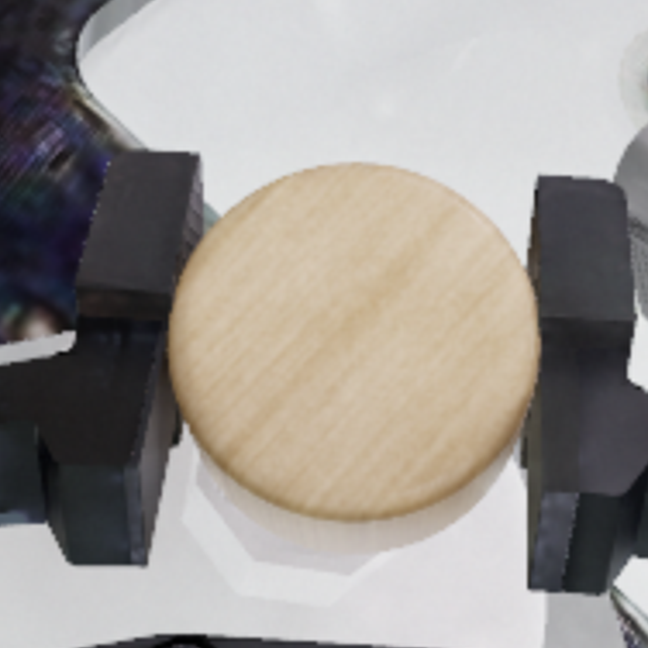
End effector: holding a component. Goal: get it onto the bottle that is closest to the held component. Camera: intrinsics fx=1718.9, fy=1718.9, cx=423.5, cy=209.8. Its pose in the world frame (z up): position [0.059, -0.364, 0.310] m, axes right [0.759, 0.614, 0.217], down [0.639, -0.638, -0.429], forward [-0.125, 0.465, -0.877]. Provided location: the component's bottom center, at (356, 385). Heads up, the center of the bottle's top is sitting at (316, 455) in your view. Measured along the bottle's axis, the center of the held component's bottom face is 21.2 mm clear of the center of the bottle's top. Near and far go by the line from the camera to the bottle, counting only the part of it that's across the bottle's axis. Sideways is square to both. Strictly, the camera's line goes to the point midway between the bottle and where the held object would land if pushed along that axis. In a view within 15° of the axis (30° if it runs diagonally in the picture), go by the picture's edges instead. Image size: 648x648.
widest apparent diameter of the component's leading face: 339 px
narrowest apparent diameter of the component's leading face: 326 px
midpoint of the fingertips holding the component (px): (363, 262)
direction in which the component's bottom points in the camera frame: [-0.03, 0.36, 0.93]
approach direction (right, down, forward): [-0.22, 0.43, 0.88]
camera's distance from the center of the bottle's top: 17.2 cm
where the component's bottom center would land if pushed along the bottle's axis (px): (317, 458)

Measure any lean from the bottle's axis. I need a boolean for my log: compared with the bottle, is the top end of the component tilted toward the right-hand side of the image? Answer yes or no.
no

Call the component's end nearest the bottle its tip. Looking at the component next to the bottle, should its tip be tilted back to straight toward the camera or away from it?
Its tip should be tilted back toward the camera.

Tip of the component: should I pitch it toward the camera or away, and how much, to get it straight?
Toward, 9°

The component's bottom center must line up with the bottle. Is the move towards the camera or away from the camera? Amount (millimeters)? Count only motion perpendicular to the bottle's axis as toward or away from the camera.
0 mm

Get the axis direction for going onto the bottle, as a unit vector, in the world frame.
[0.00, 0.00, -1.00]

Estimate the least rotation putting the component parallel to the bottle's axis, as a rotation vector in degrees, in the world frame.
[-11, 5, 0]
